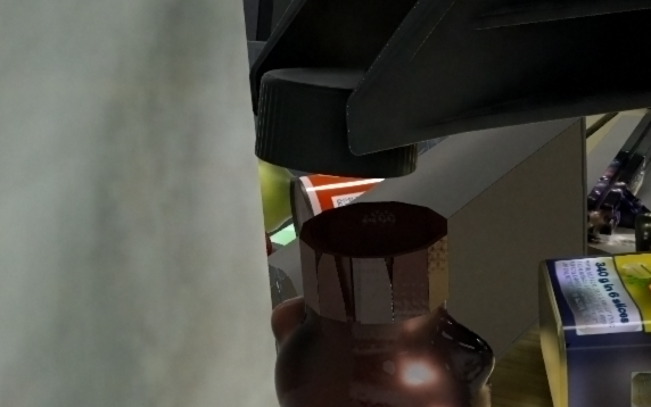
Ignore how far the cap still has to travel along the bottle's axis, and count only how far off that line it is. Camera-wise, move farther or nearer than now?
Nearer

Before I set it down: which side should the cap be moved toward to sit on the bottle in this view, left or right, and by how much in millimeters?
Right, 8.1 millimeters

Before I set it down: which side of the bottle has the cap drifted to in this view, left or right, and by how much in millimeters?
Left, 8.1 millimeters

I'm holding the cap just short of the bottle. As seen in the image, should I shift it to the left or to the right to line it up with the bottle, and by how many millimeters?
To the right, 8.1 mm

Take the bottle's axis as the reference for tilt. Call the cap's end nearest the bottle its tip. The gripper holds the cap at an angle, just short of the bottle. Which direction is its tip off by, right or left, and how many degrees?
Left, 9 degrees

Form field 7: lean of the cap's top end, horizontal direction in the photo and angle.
Right, 9°

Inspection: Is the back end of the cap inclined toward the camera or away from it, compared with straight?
The back end is inclined 7° away from the camera.

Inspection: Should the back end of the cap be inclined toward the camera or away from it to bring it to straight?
The back end should be inclined 7° toward the camera.

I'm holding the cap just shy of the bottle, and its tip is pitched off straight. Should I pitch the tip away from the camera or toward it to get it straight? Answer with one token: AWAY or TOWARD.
AWAY
